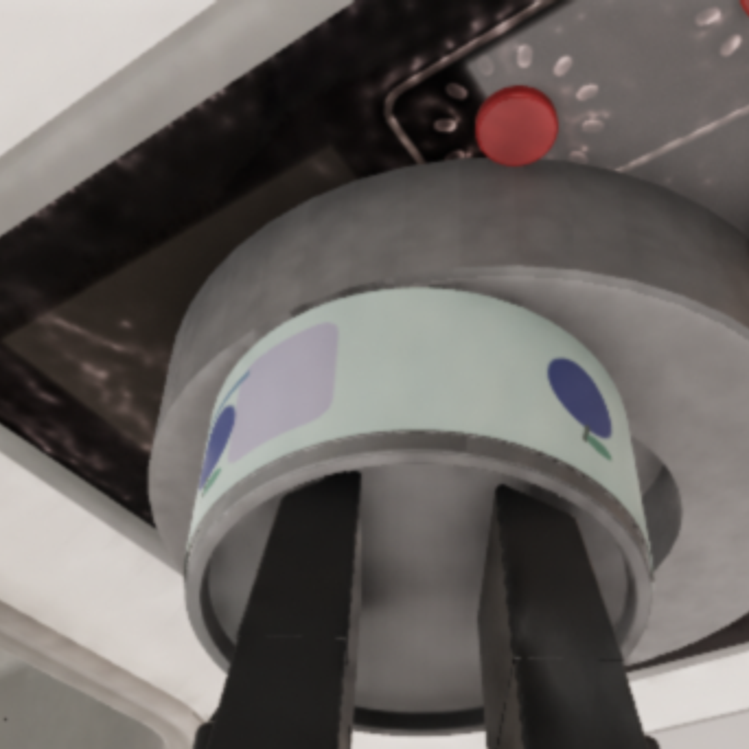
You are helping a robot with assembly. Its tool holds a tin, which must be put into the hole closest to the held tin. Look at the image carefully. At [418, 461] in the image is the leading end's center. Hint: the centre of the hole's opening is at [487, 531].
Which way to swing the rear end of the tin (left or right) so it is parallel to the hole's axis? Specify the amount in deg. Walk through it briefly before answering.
Leading end at [418, 461]
30 mm back along its center line: [417, 617]
If it were straight, that would be at [415, 630]
The difference has a component of 3.5 px right
At about 7.29 px/mm, that's 3.5 / 7.29 = 0.5 mm
Its rear end leans asin(0.5 / 30) = 1° that way, so its leading end points left
=> left, 1°
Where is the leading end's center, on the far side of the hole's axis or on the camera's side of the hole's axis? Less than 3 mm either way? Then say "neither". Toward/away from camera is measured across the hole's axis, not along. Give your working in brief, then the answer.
Leading end at [418, 461], hole at [487, 531]
Gap along the axis ≈ 5.2 mm
Pushed straight in, it lands at [419, 436]
Its miss has a component of 95.8 px towards the camera
Scale that way ≈ 3.71 px/mm
Offset = 95.8 / 3.71 = 25.8 mm
=> camera's side
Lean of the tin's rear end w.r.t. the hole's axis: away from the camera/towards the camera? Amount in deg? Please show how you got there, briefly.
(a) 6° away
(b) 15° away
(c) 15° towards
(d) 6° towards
If it were straight, the tin would be seen about 51° from end-on
It's seen about 45° from end-on
Its rear end leans 51 - 45 = 6° towards the camera, so its leading end points away from the camera
=> d
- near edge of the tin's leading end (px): [411, 287]
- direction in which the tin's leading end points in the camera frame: [0.01, -0.76, 0.64]
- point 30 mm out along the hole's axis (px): [491, 683]
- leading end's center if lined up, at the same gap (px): [488, 556]
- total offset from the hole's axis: 28.2 mm
